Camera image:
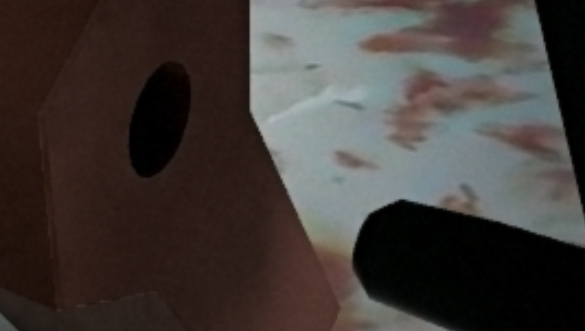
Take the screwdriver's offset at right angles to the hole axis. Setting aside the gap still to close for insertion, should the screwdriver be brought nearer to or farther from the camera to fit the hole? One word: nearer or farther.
farther
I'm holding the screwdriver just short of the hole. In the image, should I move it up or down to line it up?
up
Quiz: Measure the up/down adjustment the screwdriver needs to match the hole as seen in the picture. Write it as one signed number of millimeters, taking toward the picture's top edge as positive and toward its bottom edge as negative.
+6 mm
